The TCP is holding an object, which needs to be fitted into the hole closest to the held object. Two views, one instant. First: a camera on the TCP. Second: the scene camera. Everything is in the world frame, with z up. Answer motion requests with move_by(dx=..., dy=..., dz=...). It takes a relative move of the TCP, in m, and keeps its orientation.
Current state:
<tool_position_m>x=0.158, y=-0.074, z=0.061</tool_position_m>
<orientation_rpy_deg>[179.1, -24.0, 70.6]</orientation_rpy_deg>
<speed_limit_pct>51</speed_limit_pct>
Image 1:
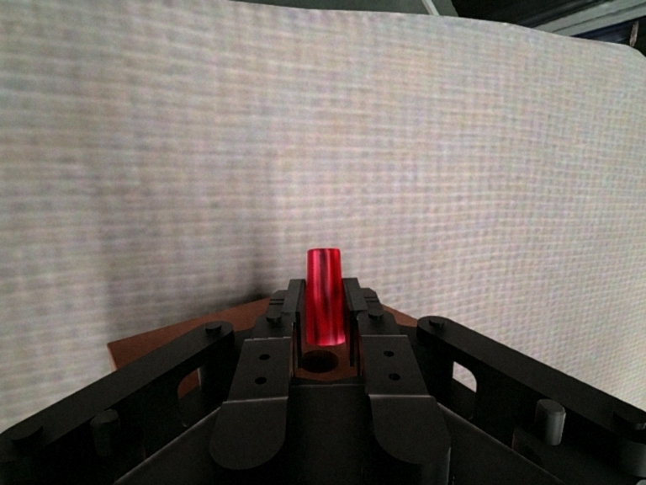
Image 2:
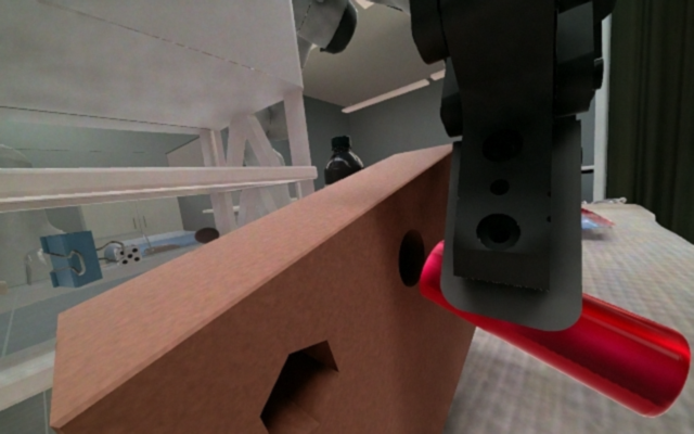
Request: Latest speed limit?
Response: 51%
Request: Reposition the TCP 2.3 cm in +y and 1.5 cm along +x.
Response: move_by(dx=0.015, dy=0.023, dz=0.000)
